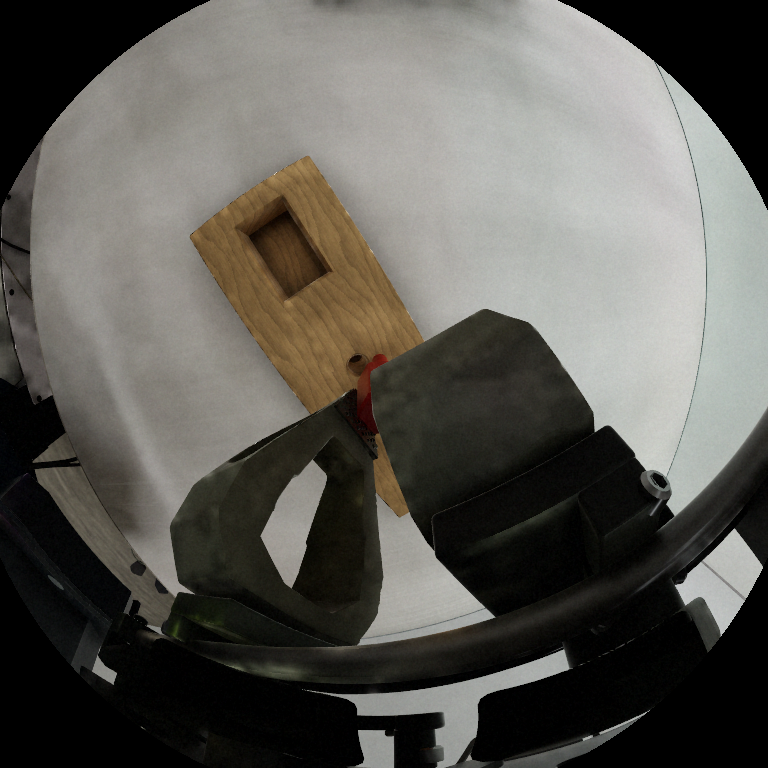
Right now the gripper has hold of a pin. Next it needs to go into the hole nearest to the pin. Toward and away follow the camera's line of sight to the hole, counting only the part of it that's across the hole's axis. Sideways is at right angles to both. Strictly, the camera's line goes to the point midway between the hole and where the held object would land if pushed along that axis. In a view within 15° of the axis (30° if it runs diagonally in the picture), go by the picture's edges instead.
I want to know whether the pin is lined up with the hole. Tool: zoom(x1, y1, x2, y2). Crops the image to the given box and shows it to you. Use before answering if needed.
zoom(330, 290, 450, 410)
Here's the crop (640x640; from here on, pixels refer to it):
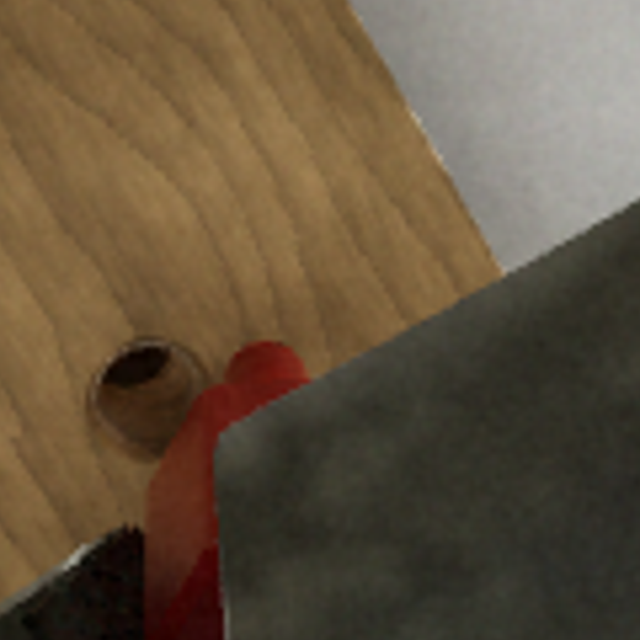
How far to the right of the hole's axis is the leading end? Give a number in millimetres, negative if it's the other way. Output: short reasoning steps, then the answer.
Leading end at (261, 355), hole at (150, 401)
Gap along the axis ≈ 1.7 mm
Pushed straight in, it lands at (258, 351)
Its miss has a component of 118.3 px to the right
Scale that way ≈ 11.82 px/mm
Offset = 118.3 / 11.82 = 10.0 mm
Answer: +10.0
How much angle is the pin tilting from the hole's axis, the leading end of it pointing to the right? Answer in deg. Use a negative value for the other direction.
+11
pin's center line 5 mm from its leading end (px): (265, 381)
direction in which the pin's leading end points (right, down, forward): [-0.07, -0.49, 0.87]
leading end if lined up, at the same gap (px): (152, 406)
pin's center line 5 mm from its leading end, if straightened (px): (272, 369)
